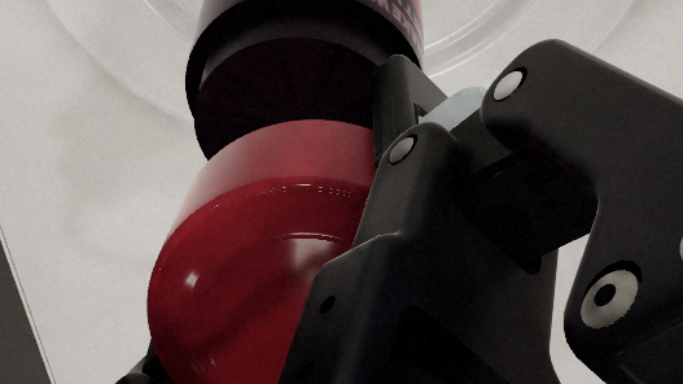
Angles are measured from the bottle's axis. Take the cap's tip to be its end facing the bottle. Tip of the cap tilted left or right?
Right
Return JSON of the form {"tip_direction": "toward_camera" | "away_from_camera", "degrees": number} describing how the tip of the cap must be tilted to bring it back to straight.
{"tip_direction": "toward_camera", "degrees": 13.0}
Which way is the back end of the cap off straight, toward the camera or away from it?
Toward the camera, by 13.0°.
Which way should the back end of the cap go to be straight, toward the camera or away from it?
Away from the camera, by 13.0°.
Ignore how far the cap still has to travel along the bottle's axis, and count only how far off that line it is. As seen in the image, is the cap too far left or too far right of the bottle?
Too far right
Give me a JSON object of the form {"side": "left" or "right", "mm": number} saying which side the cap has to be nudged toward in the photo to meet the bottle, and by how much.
{"side": "left", "mm": 5.4}
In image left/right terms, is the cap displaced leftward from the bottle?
No
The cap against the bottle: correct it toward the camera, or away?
toward the camera
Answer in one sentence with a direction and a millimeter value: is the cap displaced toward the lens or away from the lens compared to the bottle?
It is displaced 2.0 mm away from the lens.
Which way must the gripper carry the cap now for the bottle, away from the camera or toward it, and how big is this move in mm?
Toward the camera, 2.0 mm.
